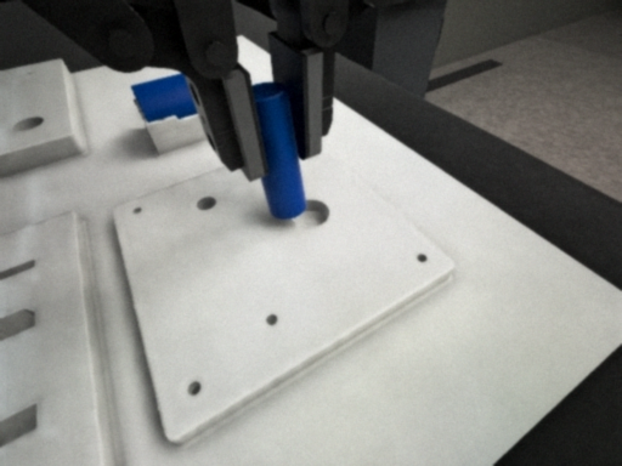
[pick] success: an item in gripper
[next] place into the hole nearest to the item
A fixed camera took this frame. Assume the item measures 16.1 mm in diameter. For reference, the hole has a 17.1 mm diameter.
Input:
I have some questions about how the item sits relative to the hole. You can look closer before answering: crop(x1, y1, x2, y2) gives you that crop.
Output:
crop(180, 60, 430, 310)
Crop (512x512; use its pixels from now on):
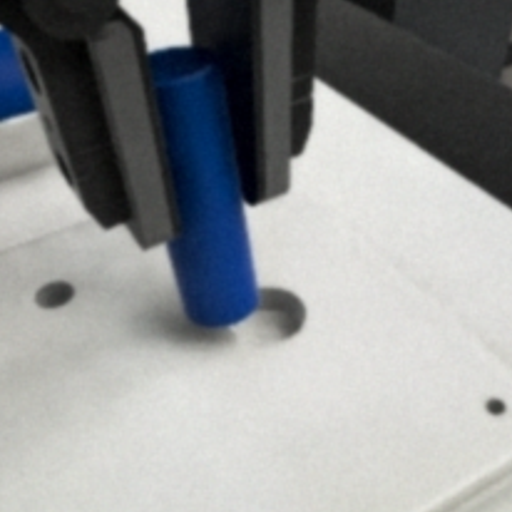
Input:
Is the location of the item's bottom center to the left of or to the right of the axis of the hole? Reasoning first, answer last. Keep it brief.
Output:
Bottom at (221, 303), hole at (266, 313)
Gap along the axis ≈ 5.6 mm
Pushed straight in, it lands at (224, 322)
Its miss has a component of 42.6 px to the left
Scale that way ≈ 4.59 px/mm
Offset = 42.6 / 4.59 = 9.3 mm
Answer: left
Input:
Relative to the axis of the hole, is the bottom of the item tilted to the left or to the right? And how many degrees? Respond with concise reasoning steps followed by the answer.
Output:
Bottom at (221, 303)
30 mm back along its center line: (192, 174)
If it were straight, that would be at (205, 180)
The difference has a component of 12.9 px to the left
At about 5.66 px/mm, that's 12.9 / 5.66 = 2.3 mm
Its back end leans asin(2.3 / 30) = 4° that way, so its bottom points to the right
Answer: 4° right
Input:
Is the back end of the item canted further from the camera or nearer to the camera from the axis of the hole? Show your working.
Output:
If it were straight, the item would be seen about 47° from end-on
It's seen about 52° from end-on
Its back end leans 52 - 47 = 5° further from the camera, so its bottom points nearer to the camera
Answer: further
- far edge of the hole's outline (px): (262, 287)
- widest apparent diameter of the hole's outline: 79 px
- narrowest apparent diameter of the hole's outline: 55 px
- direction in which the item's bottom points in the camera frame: [0.12, 0.72, 0.69]
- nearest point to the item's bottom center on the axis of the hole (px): (265, 294)
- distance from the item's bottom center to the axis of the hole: 9.4 mm
